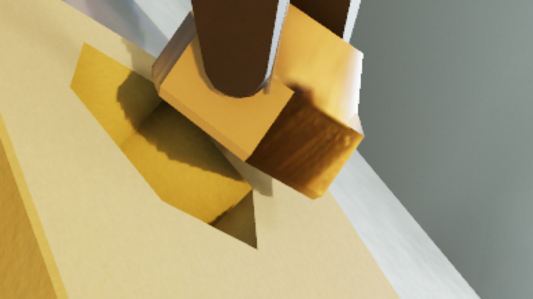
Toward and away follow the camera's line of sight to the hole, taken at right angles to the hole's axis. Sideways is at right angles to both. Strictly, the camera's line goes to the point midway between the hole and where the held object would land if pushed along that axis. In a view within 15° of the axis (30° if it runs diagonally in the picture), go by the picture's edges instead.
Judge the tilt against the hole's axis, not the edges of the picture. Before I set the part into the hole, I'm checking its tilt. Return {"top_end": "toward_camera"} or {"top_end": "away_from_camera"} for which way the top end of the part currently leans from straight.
{"top_end": "away_from_camera"}
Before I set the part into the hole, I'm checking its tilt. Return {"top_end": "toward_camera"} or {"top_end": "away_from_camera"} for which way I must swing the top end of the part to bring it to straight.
{"top_end": "toward_camera"}
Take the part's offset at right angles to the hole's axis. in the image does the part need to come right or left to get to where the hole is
left
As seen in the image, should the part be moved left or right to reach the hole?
Left
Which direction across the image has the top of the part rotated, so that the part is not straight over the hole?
Left
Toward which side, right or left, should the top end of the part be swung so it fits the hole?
right
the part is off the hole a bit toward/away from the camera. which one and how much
away, 9.3 mm
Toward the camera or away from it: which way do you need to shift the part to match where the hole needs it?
Toward
